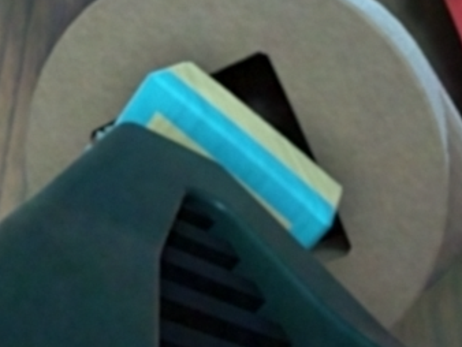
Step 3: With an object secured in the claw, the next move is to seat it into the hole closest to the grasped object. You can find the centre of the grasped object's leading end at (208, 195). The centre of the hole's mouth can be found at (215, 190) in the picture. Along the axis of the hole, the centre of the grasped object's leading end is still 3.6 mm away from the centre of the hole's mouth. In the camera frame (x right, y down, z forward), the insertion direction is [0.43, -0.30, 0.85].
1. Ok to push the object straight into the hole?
Not yet. Turn the object 27° clockwise, as seen from its rear end. Then push it straight in.
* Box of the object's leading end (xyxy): [85, 56, 347, 321]
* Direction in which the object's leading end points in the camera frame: [0.40, -0.31, 0.86]
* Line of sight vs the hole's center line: 25°
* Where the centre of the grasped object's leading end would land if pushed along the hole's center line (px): (215, 189)
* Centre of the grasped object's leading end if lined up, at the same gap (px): (208, 196)
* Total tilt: 2°
